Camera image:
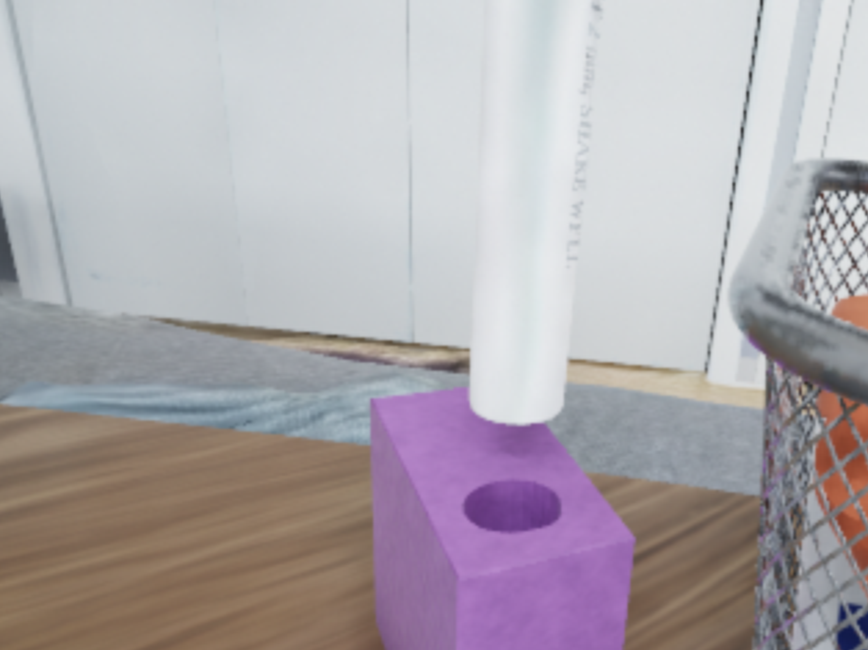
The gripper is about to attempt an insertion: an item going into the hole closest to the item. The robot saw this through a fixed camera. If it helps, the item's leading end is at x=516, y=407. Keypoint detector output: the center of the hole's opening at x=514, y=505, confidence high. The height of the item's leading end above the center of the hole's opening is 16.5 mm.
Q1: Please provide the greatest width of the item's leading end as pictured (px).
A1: 94

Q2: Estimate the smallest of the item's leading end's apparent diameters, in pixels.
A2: 37

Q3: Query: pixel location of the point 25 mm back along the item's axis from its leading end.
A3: x=527, y=248

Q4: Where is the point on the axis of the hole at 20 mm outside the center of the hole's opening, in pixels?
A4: x=519, y=392

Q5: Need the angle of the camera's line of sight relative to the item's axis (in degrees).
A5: 65.6

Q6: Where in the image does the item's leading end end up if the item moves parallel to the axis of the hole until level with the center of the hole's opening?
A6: x=512, y=499

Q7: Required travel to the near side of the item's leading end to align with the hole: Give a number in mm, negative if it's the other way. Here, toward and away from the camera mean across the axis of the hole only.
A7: 1.6

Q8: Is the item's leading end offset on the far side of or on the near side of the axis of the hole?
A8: far side

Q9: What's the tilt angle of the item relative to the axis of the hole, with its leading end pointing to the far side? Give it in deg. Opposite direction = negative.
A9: -3.1

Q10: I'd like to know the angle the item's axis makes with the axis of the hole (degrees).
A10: 3.2
